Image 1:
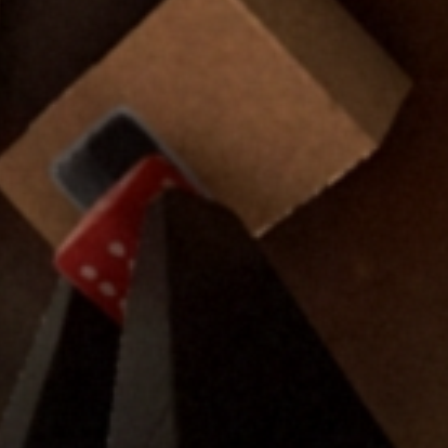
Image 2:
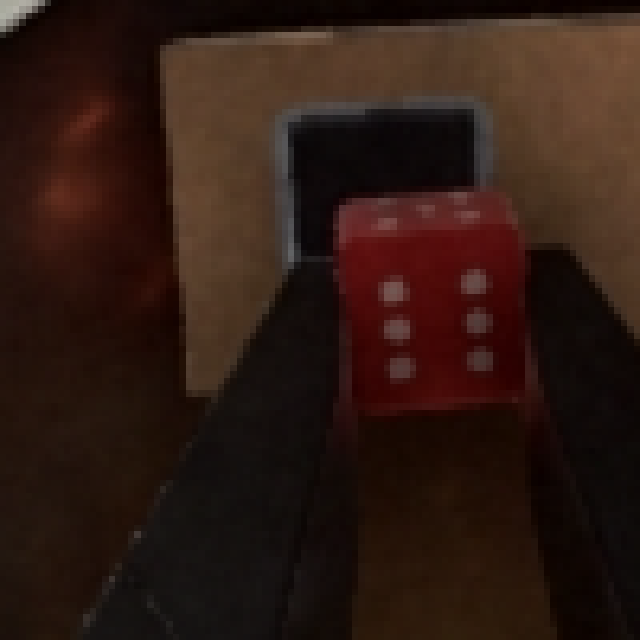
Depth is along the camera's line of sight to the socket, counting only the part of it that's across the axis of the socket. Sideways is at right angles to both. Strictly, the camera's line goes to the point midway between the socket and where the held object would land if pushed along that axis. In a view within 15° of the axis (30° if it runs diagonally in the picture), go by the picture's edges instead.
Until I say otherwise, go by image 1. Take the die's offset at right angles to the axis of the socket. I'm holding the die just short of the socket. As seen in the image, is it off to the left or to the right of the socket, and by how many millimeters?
To the right, 5.5 mm
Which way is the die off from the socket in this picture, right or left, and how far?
Right, 5.5 mm
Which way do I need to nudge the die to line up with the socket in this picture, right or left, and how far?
Left, 5.5 mm
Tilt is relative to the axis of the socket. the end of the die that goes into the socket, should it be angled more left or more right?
right
